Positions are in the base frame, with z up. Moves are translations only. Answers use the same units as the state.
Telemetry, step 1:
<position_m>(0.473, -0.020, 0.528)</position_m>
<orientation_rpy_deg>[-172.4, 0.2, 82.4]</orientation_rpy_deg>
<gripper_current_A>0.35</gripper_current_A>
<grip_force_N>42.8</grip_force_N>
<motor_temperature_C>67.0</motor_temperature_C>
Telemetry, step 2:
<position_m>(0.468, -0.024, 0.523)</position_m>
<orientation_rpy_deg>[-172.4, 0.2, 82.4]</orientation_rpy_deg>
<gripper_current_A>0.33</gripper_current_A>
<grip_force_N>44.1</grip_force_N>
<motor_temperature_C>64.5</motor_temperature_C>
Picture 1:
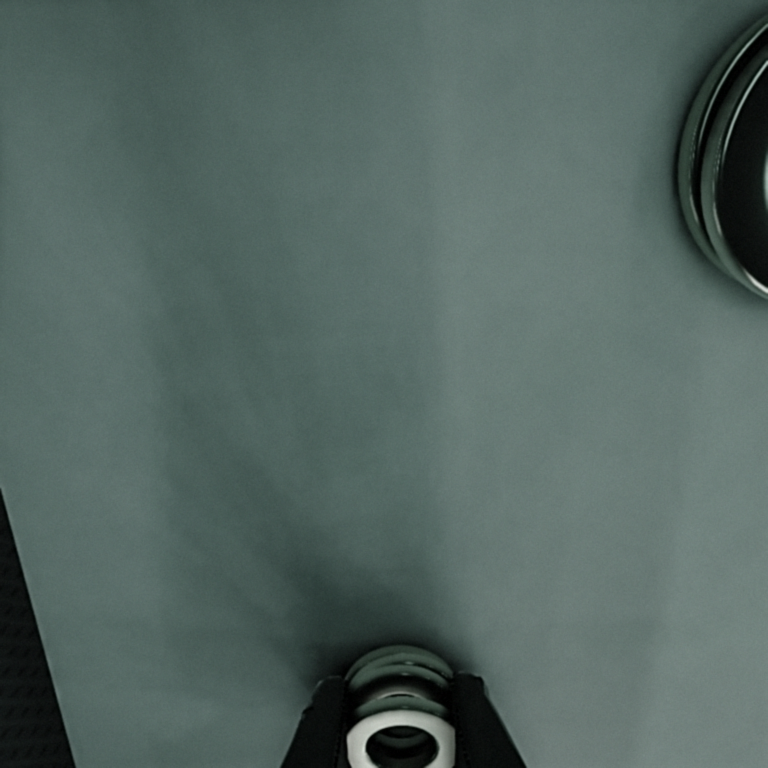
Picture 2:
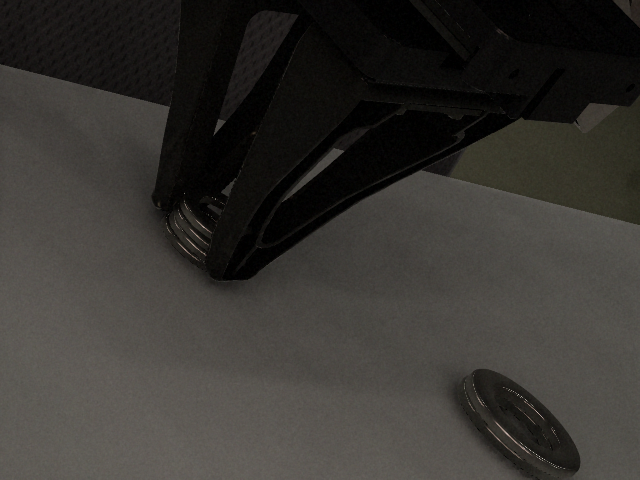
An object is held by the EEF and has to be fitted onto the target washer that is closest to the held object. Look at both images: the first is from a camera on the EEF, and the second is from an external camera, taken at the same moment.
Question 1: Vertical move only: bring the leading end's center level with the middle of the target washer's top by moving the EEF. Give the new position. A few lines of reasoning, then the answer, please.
Now at (0.468, -0.024, 0.523)
Move by (0.000, 0.000, -0.002)
x: 0.468 + 0.000 = 0.468
y: -0.024 + 0.000 = -0.024
z: 0.523 - 0.002 = 0.521
Answer: (0.468, -0.024, 0.521)

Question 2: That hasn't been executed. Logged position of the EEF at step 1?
(0.473, -0.020, 0.528)
